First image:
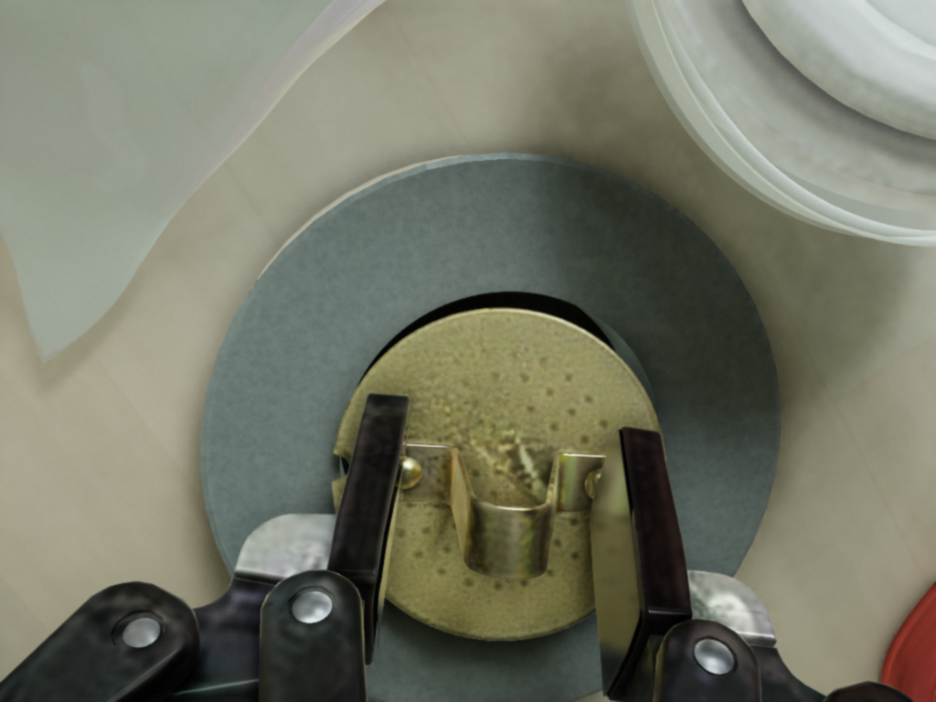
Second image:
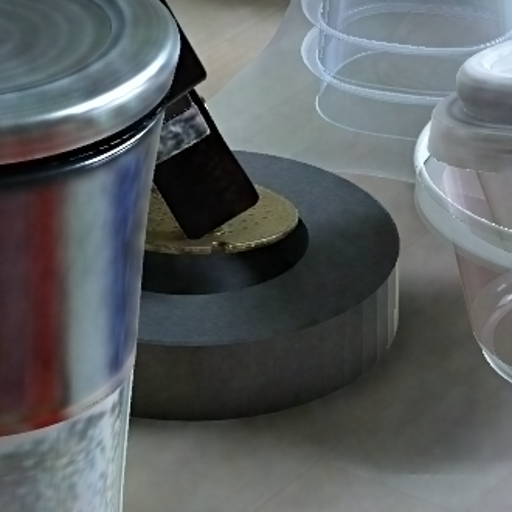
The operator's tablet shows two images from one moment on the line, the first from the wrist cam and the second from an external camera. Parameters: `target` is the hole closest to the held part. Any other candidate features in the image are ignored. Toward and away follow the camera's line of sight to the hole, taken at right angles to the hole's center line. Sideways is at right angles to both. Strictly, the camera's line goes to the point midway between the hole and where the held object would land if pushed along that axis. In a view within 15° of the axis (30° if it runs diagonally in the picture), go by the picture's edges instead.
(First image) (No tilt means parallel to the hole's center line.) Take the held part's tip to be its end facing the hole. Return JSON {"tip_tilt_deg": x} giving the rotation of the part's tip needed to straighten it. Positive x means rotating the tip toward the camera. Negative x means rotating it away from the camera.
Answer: {"tip_tilt_deg": 9}
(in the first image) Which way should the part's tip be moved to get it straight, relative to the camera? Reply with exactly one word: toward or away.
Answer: toward
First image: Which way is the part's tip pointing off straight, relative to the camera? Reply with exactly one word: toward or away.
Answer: away
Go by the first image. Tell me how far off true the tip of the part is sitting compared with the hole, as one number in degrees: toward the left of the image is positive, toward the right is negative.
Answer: -3°
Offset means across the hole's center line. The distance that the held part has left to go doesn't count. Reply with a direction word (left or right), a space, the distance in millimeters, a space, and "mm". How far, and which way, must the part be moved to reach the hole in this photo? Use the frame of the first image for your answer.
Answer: right 2.6 mm
